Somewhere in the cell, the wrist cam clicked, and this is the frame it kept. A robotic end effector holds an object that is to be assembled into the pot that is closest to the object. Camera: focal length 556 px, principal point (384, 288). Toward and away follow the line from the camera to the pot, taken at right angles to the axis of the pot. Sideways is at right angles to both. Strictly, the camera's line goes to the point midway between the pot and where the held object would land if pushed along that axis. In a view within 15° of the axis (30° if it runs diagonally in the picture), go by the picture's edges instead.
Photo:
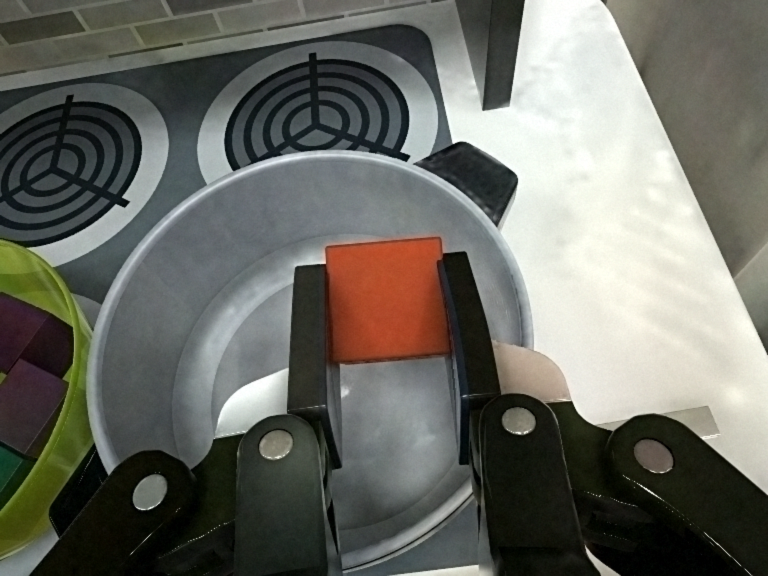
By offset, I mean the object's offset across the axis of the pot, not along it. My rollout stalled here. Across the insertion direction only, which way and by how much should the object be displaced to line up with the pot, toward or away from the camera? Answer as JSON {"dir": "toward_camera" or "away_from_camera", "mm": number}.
{"dir": "away_from_camera", "mm": 13}
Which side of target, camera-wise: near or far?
Near.
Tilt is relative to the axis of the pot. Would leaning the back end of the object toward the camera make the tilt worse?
Yes
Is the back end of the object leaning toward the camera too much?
Yes
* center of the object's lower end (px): (390, 311)
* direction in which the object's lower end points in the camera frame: [0.04, 0.15, 0.99]
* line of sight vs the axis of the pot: 28°
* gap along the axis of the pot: 13 mm
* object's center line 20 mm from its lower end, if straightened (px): (381, 273)
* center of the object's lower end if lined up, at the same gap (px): (290, 303)
